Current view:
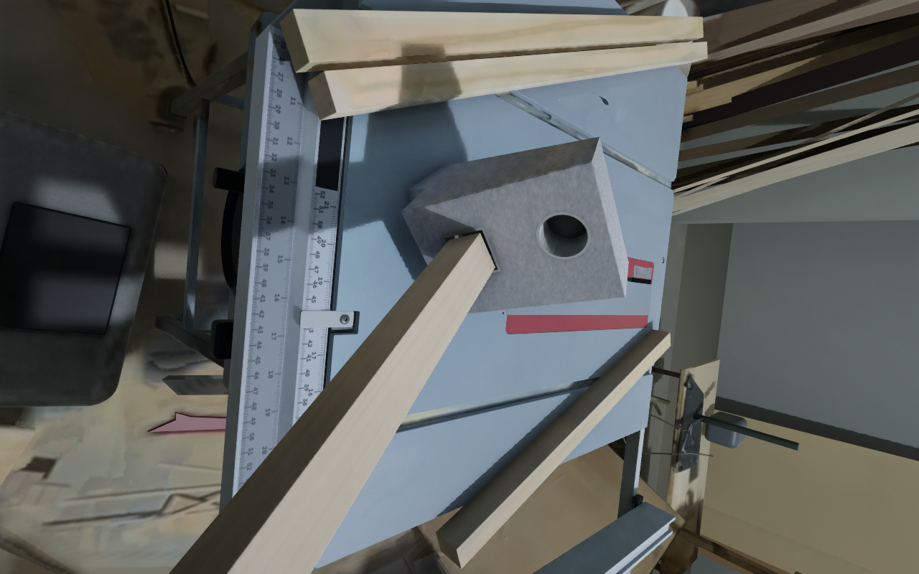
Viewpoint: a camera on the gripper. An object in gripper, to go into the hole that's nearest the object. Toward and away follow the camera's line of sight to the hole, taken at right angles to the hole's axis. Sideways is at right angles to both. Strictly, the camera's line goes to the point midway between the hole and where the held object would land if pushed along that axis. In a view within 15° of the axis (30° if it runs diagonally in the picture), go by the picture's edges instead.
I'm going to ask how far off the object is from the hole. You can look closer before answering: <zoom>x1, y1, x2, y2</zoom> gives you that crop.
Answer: <zoom>380, 190, 530, 340</zoom>
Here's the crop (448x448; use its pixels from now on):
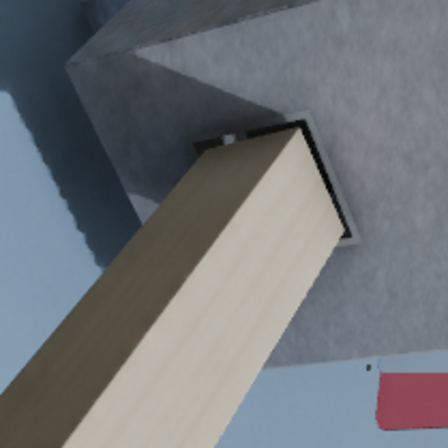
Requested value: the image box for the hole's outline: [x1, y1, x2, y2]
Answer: [192, 118, 353, 255]
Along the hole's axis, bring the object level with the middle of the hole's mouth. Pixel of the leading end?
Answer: (278, 184)
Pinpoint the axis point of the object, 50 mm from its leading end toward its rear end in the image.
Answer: (180, 321)
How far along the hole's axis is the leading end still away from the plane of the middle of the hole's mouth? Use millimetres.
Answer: 2.1 mm
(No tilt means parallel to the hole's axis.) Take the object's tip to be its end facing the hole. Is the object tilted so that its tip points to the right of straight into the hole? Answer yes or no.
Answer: yes
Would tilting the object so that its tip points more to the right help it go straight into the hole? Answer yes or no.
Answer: no
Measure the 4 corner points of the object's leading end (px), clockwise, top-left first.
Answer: (205, 149), (300, 125), (345, 230), (252, 248)
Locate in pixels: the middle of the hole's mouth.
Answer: (272, 190)
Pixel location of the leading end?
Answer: (275, 189)
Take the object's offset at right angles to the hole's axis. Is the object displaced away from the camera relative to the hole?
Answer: No
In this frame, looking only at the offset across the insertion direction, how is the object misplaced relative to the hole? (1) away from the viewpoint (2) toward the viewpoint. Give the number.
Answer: 2
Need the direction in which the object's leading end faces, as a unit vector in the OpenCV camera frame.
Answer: [0.38, -0.56, 0.74]
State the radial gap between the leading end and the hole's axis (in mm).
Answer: 2.1 mm
